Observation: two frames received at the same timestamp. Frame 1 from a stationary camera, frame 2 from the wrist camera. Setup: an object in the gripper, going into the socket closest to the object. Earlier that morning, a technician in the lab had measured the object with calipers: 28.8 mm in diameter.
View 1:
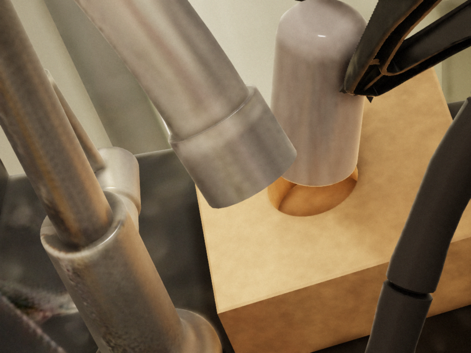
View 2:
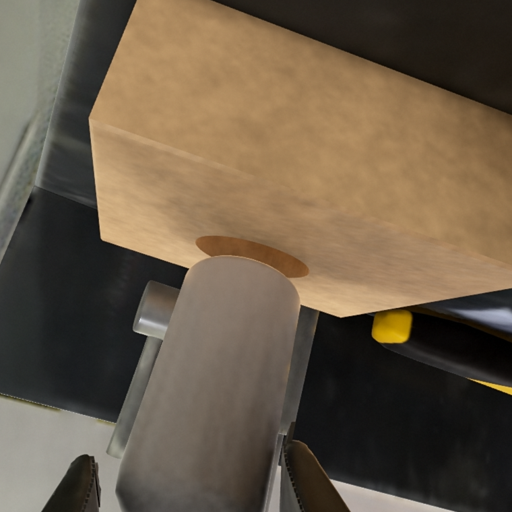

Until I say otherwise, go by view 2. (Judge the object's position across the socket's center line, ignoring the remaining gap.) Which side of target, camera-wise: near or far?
Near.
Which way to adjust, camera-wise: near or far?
Far.
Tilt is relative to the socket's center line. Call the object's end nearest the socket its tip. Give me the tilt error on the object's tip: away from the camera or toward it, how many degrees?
Away from the camera, 20°
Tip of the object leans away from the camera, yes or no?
Yes
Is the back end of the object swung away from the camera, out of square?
No
